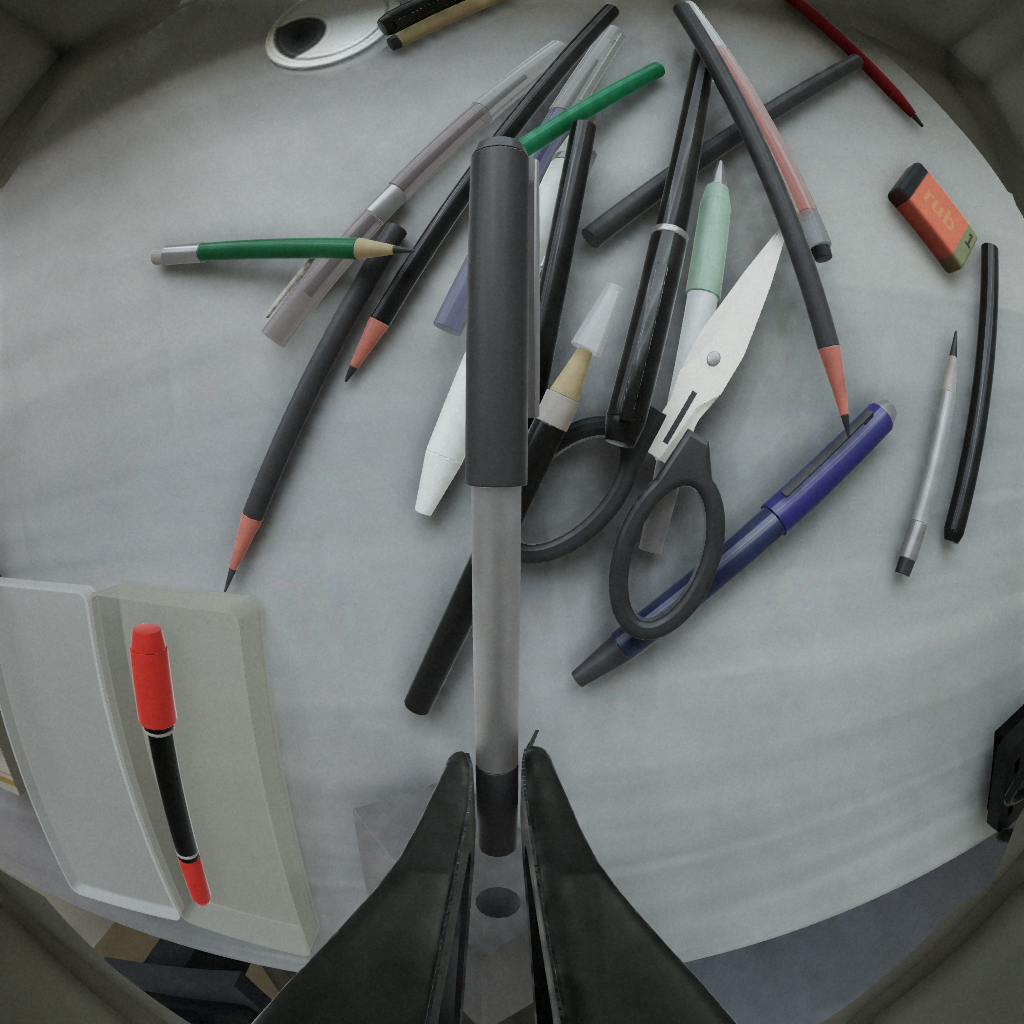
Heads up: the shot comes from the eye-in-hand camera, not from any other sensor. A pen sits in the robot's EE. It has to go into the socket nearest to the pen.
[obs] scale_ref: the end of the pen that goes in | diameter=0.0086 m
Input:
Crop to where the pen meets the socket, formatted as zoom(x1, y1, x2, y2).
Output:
zoom(350, 710, 640, 1000)
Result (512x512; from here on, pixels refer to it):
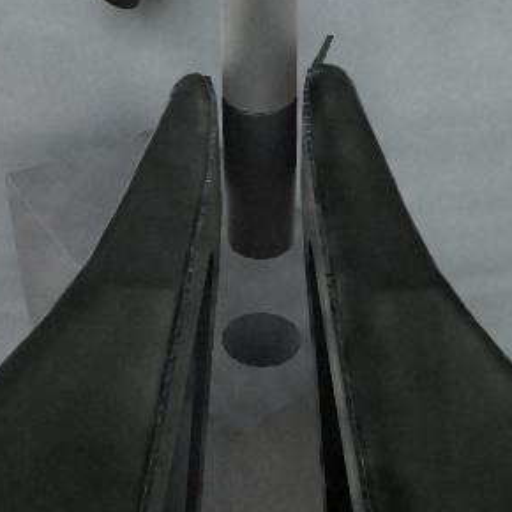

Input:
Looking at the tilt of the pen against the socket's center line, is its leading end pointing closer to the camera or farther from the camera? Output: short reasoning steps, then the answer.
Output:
If it were straight, the pen would be seen about 48° from end-on
It's seen about 45° from end-on
Its rear end leans 48 - 45 = 3° closer to the camera, so its leading end points farther from the camera
Answer: Farther

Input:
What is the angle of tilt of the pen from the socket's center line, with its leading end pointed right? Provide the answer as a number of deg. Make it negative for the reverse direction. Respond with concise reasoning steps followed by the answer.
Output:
Leading end at (261, 237)
30 mm back along its center line: (259, 46)
If it were straight, that would be at (263, 38)
The difference has a component of 4.2 px left
At about 9.19 px/mm, that's 4.2 / 9.19 = 0.5 mm
Its rear end leans asin(0.5 / 30) = 1° that way, so its leading end points right
Answer: 1

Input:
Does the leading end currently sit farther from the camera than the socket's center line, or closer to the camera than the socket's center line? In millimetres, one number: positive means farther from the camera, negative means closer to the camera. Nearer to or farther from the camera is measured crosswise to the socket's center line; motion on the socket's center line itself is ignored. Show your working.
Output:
Leading end at (261, 237), socket at (261, 339)
Gap along the axis ≈ 24.7 mm
Pushed straight in, it lands at (259, 358)
Its miss has a component of 19.5 px closer to the camera
Scale that way ≈ 4.93 px/mm
Offset = 19.5 / 4.93 = 4.0 mm
Answer: -4.0
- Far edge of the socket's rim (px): (261, 312)
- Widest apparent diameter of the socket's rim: 80 px
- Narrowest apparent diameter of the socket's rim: 54 px
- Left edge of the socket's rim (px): (221, 338)
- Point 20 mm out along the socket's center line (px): (262, 243)
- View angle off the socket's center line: 42 degrees
